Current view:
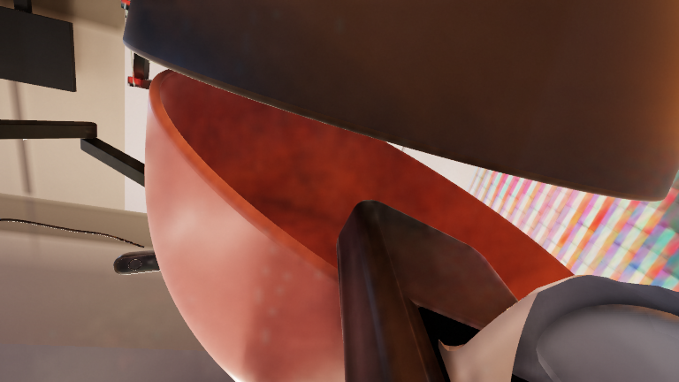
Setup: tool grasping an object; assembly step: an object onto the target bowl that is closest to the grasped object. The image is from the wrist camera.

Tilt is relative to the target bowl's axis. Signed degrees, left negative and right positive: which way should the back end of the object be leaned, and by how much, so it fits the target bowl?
+13°
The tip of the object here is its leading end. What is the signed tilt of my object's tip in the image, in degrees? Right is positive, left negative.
13°
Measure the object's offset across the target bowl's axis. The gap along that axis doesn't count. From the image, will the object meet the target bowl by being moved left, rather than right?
Yes
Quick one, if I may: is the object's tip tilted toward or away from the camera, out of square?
Away
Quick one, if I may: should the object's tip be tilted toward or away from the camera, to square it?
Toward
